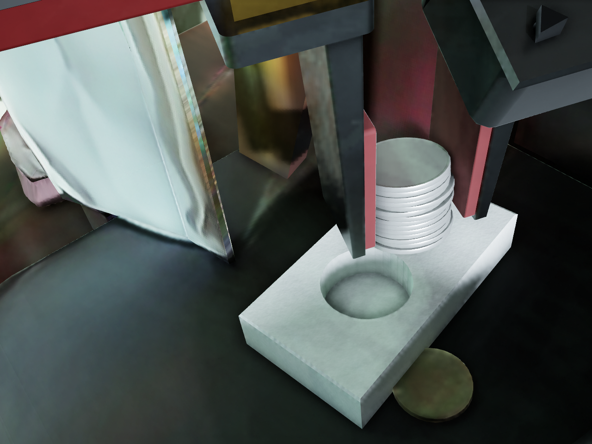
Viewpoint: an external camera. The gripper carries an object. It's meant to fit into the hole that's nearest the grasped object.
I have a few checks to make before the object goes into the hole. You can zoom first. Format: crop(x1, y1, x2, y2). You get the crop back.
crop(270, 80, 580, 390)
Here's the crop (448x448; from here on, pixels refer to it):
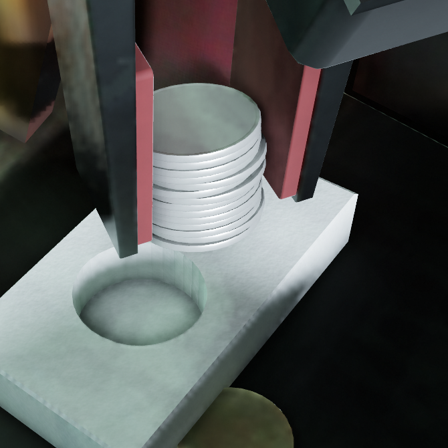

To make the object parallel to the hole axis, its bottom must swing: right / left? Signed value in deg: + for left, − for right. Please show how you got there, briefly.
Bottom at [197, 210]
20 mm back along its center line: [191, 122]
If it were straight, that would be at [199, 132]
The difference has a component of 7.0 px left
At about 5.66 px/mm, that's 7.0 / 5.66 = 1.2 mm
Its top leans asin(1.2 / 20) = 3° that way, so its bottom points right
Answer: +3

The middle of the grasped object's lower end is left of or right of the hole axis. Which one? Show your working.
Bottom at [197, 210], hole at [138, 291]
Gap along the axis ≈ 20.4 mm
Pushed straight in, it lands at [195, 277]
Its miss has a component of 56.4 px right
Scale that way ≈ 4.82 px/mm
Offset = 56.4 / 4.82 = 11.7 mm
Answer: Right

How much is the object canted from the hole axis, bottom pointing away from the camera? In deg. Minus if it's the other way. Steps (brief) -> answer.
If it were straight, the object would be seen about 44° from end-on
It's seen about 52° from end-on
Its top leans 52 - 44 = 8° away from the camera, so its bottom points towards the camera
Answer: -8

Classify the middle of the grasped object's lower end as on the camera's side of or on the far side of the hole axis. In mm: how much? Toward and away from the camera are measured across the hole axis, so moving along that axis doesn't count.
4.0 mm to the far side

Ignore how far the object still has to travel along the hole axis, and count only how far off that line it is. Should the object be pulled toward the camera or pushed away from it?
pulled

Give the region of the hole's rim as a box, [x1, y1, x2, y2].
[72, 242, 206, 345]

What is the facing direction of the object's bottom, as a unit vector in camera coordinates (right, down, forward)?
[0.15, 0.79, 0.59]
